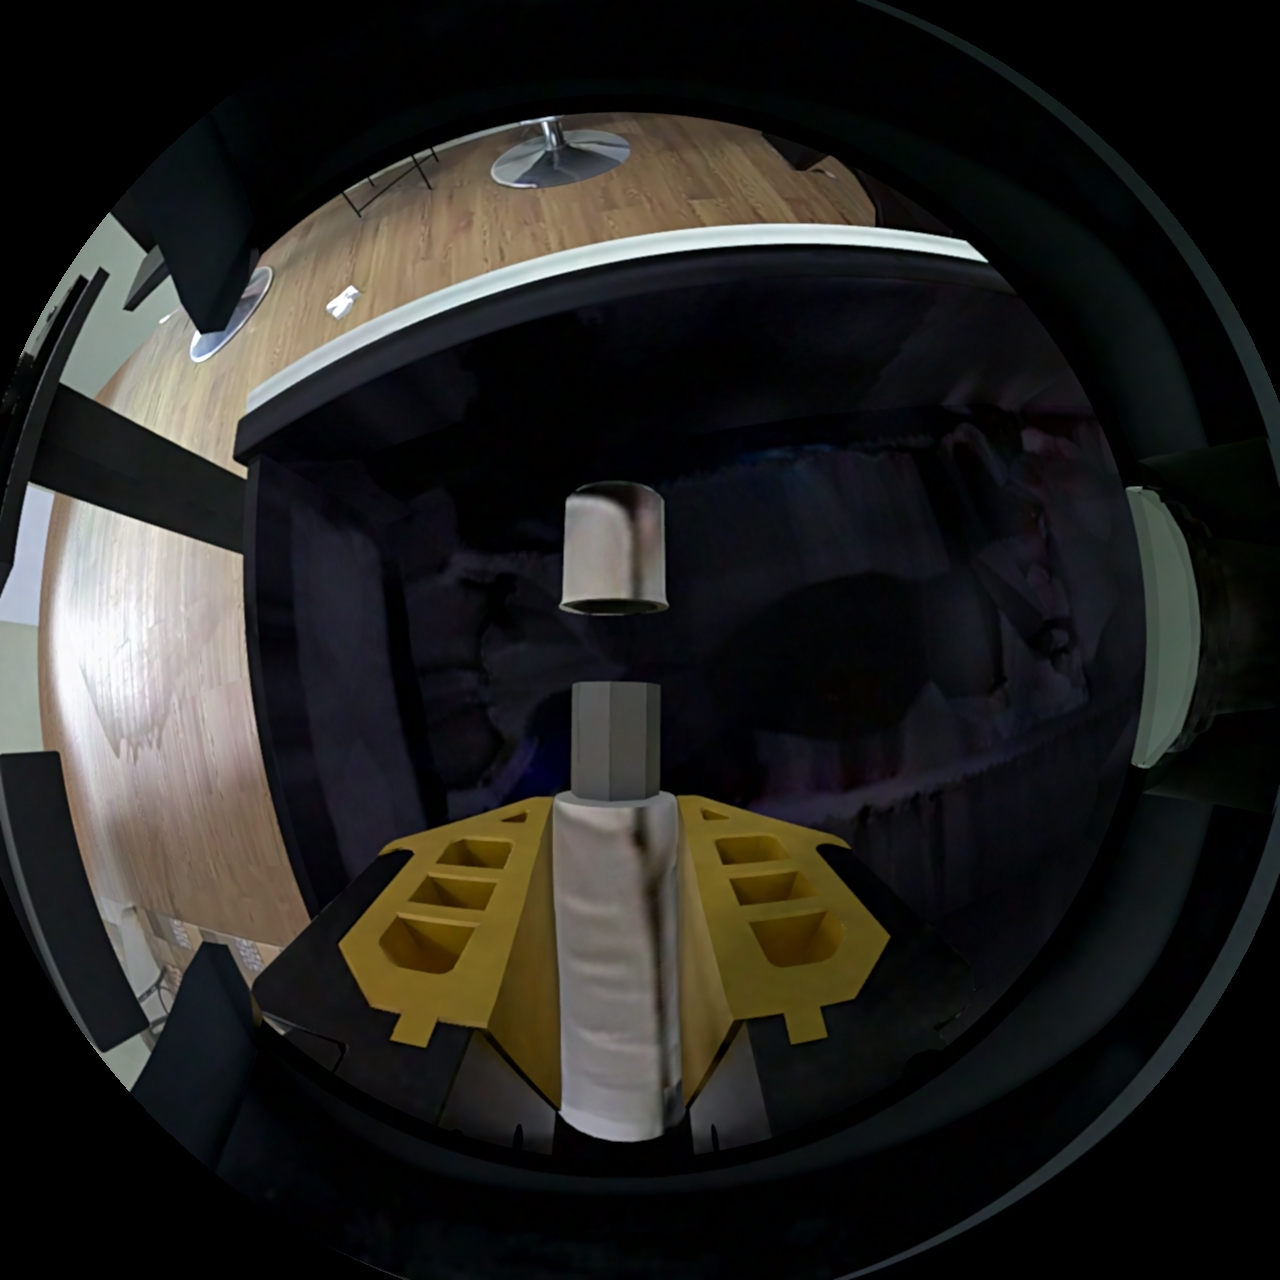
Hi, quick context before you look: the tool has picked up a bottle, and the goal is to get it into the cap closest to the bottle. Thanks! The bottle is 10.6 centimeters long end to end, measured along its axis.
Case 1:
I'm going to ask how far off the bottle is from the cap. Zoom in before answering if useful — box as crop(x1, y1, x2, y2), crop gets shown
crop(310, 520, 760, 970)
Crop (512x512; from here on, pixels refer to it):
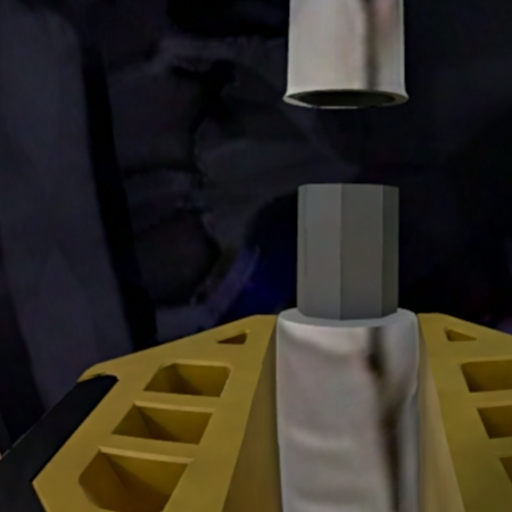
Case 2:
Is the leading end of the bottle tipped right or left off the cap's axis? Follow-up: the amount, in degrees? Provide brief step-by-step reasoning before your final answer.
Leading end at x=348, y=186
50 mm back along its center line: x=349, y=459
If it were straight, that would be at x=351, y=450
The difference has a component of 2.3 px left
At about 5.46 px/mm, that's 2.3 / 5.46 = 0.4 mm
Its tail end leans asin(0.4 / 50) = 0° that way
=> 0°
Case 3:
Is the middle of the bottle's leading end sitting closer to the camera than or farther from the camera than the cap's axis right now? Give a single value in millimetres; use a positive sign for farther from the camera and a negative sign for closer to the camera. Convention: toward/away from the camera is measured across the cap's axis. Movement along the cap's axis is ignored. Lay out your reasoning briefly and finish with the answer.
Leading end at x=348, y=186, cap at x=346, y=99
Gap along the axis ≈ 16.3 mm
Pushed straight in, it lands at x=348, y=93
Its miss has a component of 6.2 px closer to the camera
Scale that way ≈ 0.88 px/mm
Offset = 6.2 / 0.88 = 7.0 mm
=> -7.0
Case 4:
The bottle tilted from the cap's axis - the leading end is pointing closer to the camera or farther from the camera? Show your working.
Leading end at x=348, y=186
50 mm back along its center line: x=349, y=459
If it were straight, that would be at x=351, y=450
The difference has a component of 9.8 px closer to the camera
At about 2.5 px/mm, that's 9.8 / 2.5 = 3.9 mm
Its tail end leans asin(3.9 / 50) = 4° that way, so its leading end points farther from the camera
=> Farther
